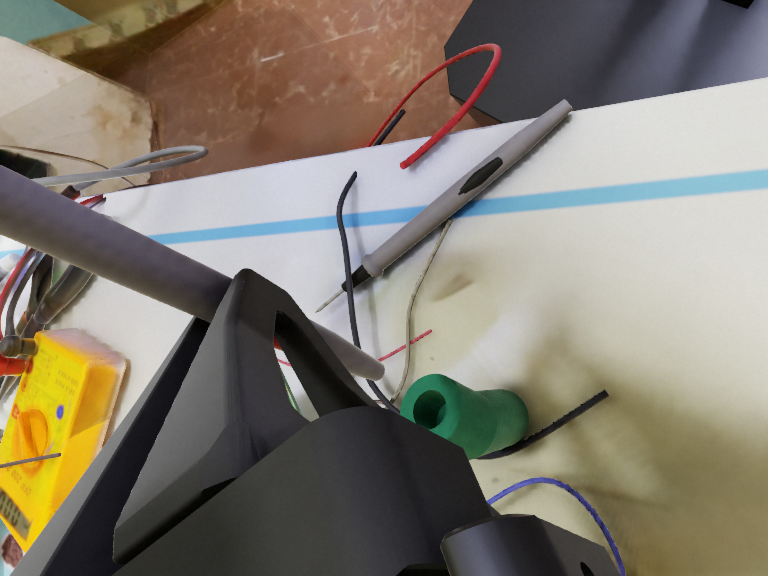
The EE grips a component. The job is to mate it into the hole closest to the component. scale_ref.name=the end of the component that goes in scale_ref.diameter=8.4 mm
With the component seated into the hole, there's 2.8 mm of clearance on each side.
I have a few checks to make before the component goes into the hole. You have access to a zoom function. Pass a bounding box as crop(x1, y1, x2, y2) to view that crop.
crop(300, 300, 520, 520)
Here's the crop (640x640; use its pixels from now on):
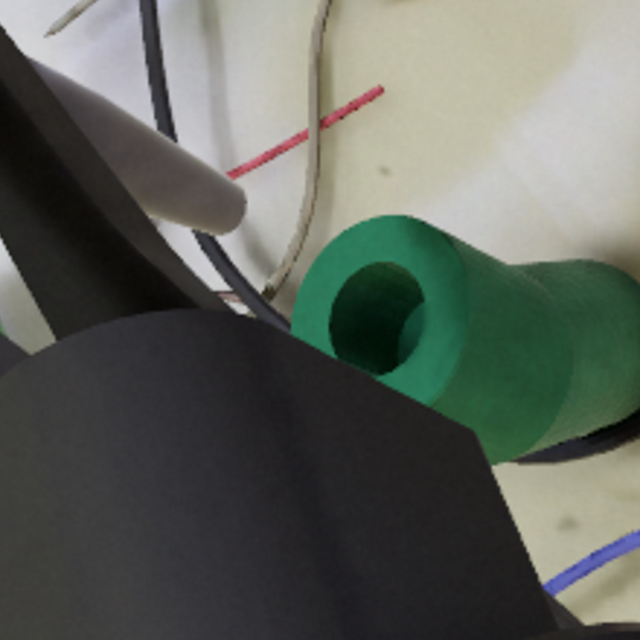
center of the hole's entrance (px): [376, 318]
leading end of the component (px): [225, 208]
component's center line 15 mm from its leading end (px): [138, 169]
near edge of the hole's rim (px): [420, 338]
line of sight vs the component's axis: 39 degrees
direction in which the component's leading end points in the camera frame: [0.56, 0.37, 0.74]
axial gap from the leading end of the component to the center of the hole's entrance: 0.0351 m
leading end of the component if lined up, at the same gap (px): [193, 239]
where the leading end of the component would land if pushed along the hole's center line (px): [405, 291]
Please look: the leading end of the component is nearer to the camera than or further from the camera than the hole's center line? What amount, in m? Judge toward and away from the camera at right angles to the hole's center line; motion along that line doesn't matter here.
0.0024 m nearer
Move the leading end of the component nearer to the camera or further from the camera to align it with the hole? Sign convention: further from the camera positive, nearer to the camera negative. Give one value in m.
0.0024
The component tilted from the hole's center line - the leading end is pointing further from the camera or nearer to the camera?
further
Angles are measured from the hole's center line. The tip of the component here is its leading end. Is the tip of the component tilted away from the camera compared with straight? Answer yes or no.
yes
